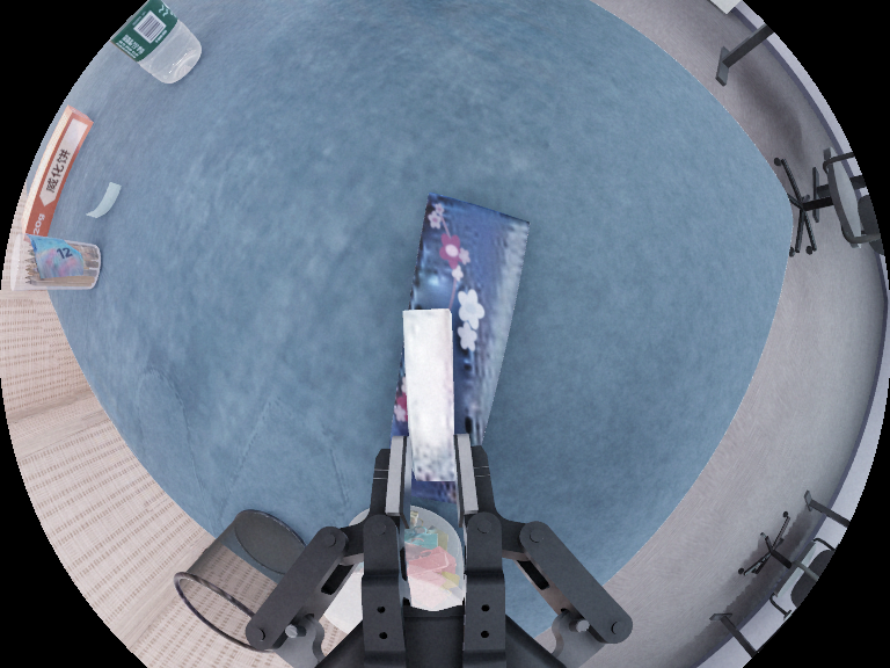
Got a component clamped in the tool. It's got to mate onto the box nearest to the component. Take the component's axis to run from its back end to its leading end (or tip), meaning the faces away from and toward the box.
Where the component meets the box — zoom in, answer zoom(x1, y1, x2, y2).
zoom(220, 90, 750, 620)
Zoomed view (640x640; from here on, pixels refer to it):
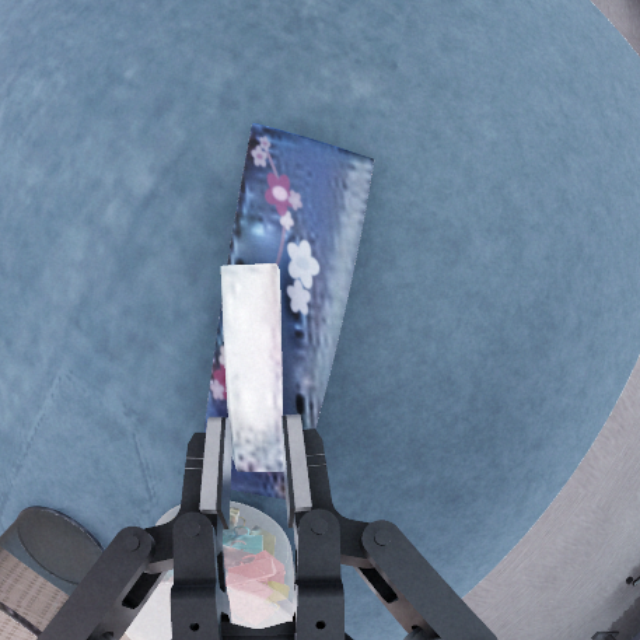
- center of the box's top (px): (275, 326)
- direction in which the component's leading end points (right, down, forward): [-0.02, -0.06, 1.00]
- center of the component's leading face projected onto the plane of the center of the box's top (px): (255, 360)
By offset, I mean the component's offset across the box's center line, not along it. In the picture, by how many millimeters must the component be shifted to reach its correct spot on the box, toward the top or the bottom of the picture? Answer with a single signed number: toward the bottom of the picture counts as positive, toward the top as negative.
-14.6 mm
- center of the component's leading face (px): (253, 370)
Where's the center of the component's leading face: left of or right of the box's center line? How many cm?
left, 0.86 cm
